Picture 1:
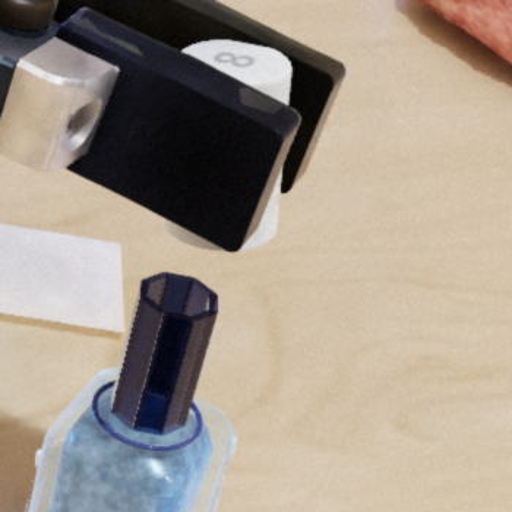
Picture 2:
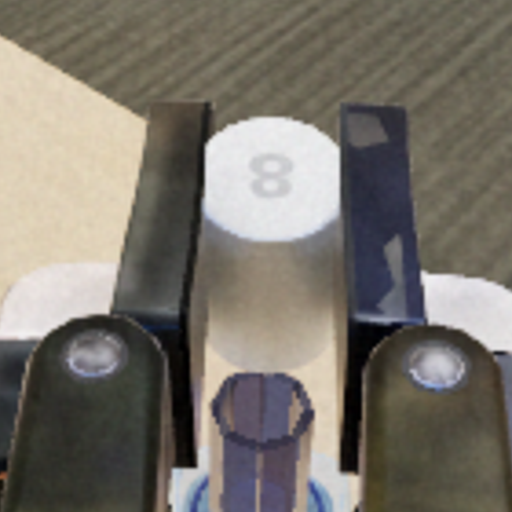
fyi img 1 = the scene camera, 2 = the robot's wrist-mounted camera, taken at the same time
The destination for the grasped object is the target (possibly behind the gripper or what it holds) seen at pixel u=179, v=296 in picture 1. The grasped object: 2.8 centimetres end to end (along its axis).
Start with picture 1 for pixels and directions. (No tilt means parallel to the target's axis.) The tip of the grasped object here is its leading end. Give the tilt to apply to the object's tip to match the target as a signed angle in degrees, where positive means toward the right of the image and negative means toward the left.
-9.1°

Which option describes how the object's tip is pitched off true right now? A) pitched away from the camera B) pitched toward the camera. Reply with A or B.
B

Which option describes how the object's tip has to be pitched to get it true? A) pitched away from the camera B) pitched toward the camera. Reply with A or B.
A

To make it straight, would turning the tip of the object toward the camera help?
No

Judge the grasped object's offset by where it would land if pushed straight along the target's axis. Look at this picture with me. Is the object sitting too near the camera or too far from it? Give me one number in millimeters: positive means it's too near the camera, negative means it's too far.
+1.2 mm

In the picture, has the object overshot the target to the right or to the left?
It has overshot to the right.

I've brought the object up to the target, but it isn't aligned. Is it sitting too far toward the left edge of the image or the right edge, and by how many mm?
The right edge, 3.1 mm

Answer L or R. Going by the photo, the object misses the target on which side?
R
